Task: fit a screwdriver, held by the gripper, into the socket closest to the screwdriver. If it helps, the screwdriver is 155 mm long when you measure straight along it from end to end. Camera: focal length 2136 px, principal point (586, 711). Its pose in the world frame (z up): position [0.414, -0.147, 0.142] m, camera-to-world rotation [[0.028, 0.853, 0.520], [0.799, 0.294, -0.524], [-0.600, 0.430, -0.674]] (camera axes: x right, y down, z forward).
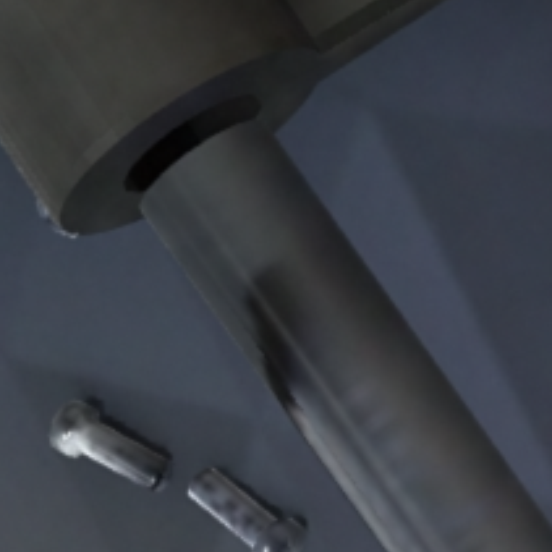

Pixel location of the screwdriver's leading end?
(202, 166)
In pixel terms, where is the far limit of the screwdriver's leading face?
(213, 182)
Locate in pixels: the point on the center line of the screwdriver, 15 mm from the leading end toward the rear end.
(390, 428)
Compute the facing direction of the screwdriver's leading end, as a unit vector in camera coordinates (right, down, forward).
[-0.58, -0.81, -0.05]
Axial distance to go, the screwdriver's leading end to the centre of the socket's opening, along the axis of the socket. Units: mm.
2 mm
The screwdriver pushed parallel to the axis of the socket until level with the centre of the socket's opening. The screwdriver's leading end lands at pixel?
(174, 123)
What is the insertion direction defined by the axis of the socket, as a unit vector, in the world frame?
[-0.75, -0.67, 0.00]
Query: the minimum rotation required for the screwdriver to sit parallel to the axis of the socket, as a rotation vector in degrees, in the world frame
[1, -1, -1]
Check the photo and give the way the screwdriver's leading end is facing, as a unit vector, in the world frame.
[-0.73, -0.68, 0.03]
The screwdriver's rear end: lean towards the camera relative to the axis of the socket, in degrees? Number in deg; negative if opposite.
0
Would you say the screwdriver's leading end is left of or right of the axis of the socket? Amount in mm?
0 mm
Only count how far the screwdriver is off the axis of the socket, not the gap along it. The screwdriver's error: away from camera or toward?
Toward the camera.
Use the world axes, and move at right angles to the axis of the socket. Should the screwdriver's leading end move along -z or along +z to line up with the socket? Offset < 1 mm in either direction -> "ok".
-z
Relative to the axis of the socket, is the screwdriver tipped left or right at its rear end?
Right
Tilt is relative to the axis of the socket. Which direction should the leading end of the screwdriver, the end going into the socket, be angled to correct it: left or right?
right
